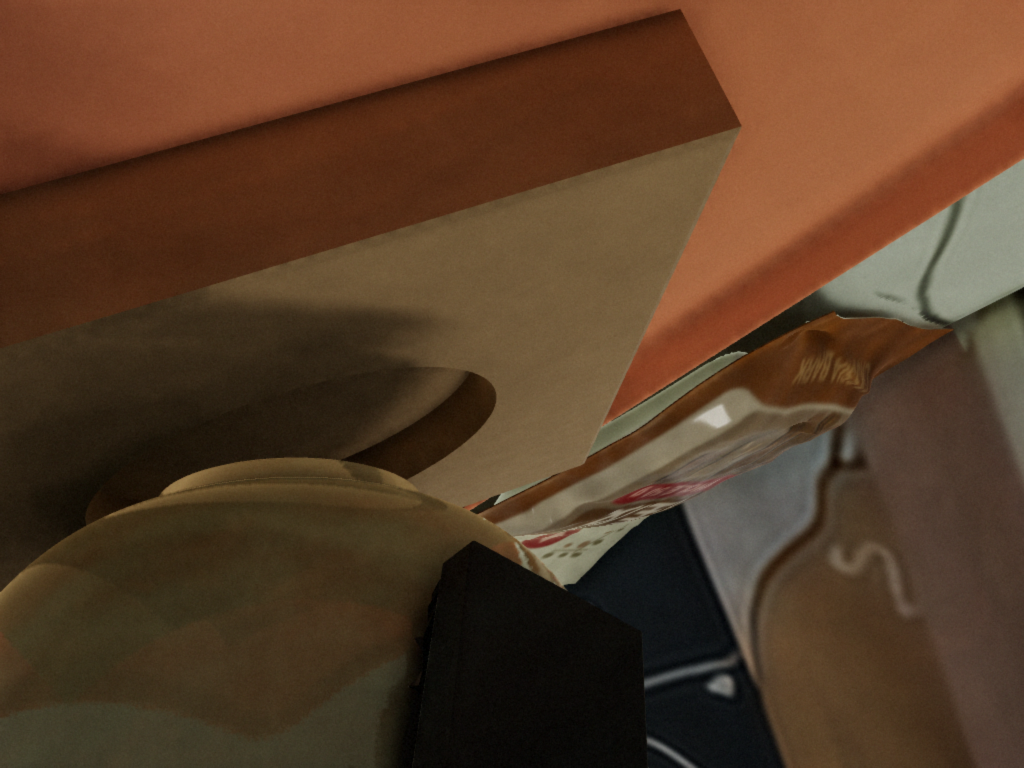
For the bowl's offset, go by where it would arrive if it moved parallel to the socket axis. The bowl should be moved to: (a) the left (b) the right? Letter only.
b

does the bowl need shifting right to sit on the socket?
yes

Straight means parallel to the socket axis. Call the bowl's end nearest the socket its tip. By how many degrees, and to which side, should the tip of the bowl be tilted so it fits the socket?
16° to the left

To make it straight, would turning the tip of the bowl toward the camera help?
Yes

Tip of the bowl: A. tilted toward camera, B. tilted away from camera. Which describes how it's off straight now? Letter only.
B

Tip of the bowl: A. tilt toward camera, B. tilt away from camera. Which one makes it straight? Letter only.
A

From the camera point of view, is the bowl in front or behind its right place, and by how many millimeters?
In front, 2.0 mm

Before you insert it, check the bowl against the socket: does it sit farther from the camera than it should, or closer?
Closer

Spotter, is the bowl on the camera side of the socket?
Yes
